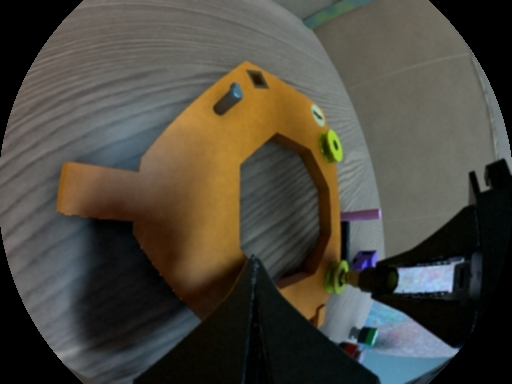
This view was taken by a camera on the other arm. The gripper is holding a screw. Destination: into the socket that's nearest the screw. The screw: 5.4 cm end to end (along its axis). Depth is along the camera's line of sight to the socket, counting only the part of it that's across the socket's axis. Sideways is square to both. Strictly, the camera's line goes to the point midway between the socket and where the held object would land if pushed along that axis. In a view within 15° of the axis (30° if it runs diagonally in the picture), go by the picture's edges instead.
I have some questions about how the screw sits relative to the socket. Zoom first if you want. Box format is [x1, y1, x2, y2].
[300, 230, 400, 330]
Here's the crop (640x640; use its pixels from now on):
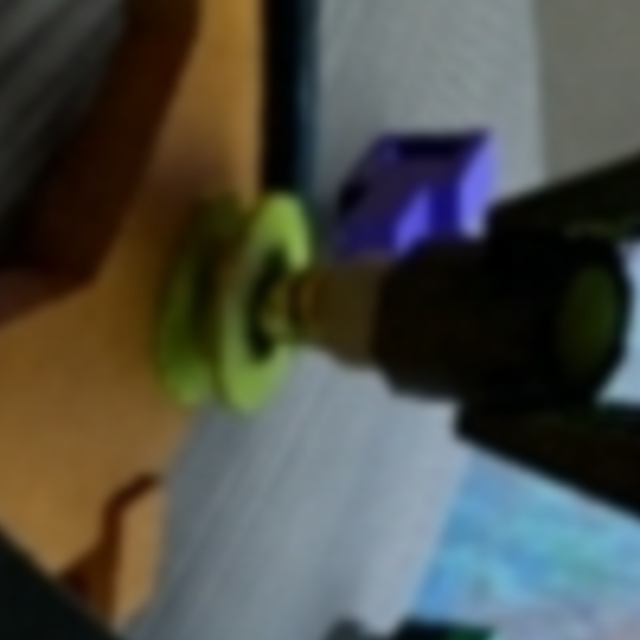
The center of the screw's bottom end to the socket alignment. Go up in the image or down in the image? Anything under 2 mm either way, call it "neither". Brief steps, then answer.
Leading end at (286, 304), socket at (271, 304)
Gap along the axis ≈ 4.6 mm
Pushed straight in, it lands at (258, 301)
Its miss has a component of 1.5 px up in the image
Scale that way ≈ 6.65 px/mm
Offset = 1.5 / 6.65 = 0.2 mm
Final answer: neither
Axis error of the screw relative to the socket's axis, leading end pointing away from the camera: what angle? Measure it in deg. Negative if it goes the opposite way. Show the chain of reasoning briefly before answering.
If it were straight, the screw would be seen about 71° from end-on
It's seen about 42° from end-on
Its tail end leans 71 - 42 = 29° toward the camera, so its leading end points away from the camera
Final answer: 29
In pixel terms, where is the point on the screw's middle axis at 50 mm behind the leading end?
(563, 323)
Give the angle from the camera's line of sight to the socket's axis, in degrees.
70°
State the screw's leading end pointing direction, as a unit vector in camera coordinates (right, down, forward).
[-0.23, 0.32, 0.92]
